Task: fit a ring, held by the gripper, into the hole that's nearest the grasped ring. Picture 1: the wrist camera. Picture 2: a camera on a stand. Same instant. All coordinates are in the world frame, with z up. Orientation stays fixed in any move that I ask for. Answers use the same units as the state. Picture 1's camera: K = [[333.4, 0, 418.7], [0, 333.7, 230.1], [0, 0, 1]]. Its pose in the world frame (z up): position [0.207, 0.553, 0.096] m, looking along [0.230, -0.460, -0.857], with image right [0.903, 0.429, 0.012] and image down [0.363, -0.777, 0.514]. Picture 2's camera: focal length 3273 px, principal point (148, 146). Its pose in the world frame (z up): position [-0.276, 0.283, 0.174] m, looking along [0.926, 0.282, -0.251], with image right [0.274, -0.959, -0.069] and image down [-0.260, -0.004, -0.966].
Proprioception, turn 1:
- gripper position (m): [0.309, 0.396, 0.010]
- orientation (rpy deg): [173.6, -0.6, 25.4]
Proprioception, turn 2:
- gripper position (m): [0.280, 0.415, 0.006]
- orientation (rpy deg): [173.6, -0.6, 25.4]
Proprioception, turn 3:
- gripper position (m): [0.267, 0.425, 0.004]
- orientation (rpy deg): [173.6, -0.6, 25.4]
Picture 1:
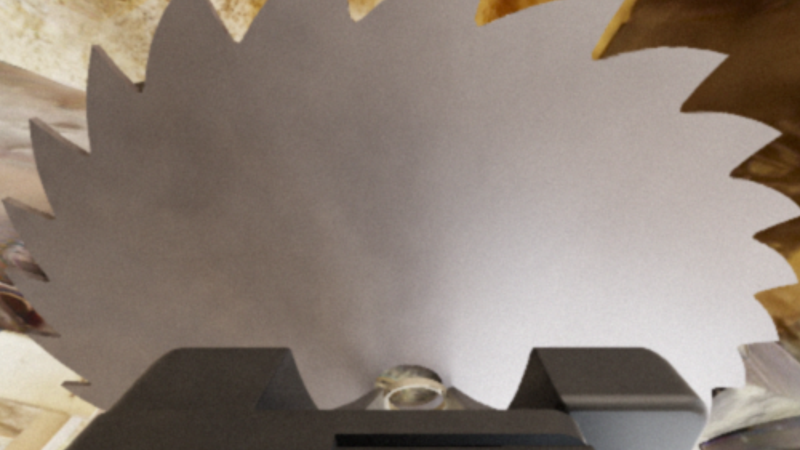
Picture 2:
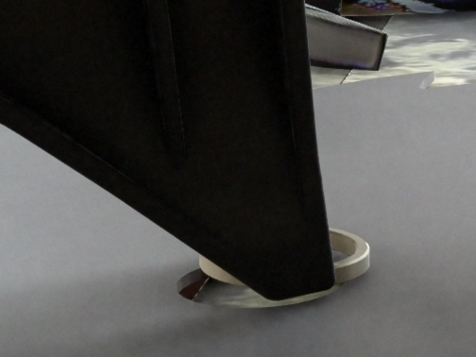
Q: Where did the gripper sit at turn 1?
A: [0.309, 0.396, 0.010]
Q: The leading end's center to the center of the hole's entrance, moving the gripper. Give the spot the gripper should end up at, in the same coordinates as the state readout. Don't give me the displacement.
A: [0.262, 0.428, 0.002]
